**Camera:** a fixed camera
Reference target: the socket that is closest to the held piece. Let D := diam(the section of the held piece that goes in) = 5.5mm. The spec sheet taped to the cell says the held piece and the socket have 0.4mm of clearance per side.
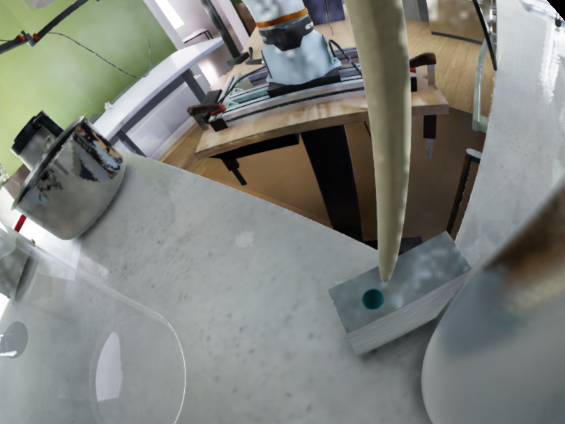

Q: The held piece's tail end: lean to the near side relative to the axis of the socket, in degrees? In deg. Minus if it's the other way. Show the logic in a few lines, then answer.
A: Lower end at (385, 279)
50 mm back along its center line: (391, 150)
If it were straight, that would be at (385, 148)
The difference has a component of 2.2 px to the near side
At about 4.29 px/mm, that's 2.2 / 4.29 = 0.5 mm
Its tail end leans asin(0.5 / 50) = 1° that way, so its lower end points to the far side
So: 1

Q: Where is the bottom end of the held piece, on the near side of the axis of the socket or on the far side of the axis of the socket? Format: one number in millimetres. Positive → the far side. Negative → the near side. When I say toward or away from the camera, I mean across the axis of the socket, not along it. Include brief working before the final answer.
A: Lower end at (385, 279), socket at (373, 299)
Gap along the axis ≈ 3.0 mm
Pushed straight in, it lands at (385, 283)
Its miss has a component of 16.4 px to the far side
Scale that way ≈ 3.02 px/mm
Offset = 16.4 / 3.02 = 5.4 mm
So: 5.4

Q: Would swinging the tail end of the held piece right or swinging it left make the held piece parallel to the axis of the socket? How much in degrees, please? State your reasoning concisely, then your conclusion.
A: Lower end at (385, 279)
50 mm back along its center line: (391, 150)
If it were straight, that would be at (385, 148)
The difference has a component of 5.3 px right
At about 6.48 px/mm, that's 5.3 / 6.48 = 0.8 mm
Its tail end leans asin(0.8 / 50) = 1° that way, so its lower end points left
So: left, 1°
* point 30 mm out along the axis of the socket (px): (371, 253)
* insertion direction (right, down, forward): [0.38, 0.44, 0.81]
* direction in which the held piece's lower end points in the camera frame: [0.36, 0.43, 0.83]
